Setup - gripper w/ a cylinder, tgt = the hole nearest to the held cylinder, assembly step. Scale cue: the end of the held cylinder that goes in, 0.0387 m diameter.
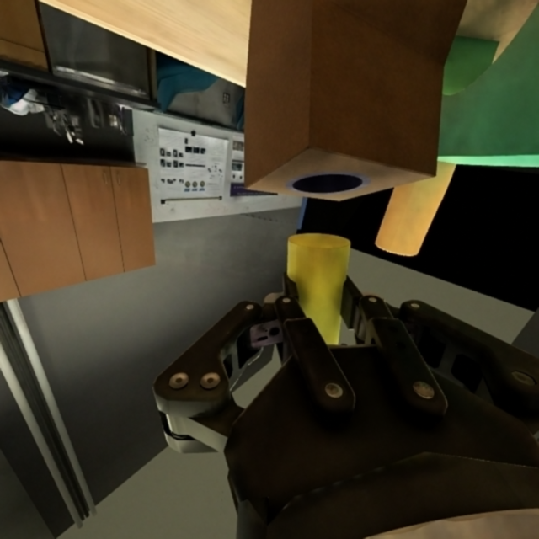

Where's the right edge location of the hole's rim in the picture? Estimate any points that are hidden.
(363, 183)
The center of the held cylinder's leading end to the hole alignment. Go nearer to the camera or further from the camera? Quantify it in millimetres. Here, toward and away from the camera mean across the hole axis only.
Can't tell exactly from this view: probably between 6.0 mm nearer and 4.0 mm further. A closer look or another angle would help.
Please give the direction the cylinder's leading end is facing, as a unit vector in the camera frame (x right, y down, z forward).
[0.01, -0.94, -0.35]
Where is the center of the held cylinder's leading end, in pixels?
(318, 239)
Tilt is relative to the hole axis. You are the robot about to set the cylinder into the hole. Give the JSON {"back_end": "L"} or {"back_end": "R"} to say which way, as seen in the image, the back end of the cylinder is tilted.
{"back_end": "L"}
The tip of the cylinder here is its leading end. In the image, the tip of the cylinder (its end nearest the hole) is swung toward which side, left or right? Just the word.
right
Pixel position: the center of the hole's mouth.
(326, 185)
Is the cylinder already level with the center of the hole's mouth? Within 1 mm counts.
no
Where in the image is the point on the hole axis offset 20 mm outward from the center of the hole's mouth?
(325, 218)
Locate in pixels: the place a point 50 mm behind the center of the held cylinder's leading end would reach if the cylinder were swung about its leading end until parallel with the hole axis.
(316, 318)
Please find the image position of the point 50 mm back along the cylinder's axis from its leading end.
(312, 310)
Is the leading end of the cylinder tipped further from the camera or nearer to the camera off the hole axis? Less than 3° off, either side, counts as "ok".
nearer
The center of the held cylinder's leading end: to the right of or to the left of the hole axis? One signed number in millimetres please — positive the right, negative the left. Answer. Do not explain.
-3.8
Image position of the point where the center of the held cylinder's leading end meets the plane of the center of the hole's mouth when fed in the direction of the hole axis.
(320, 185)
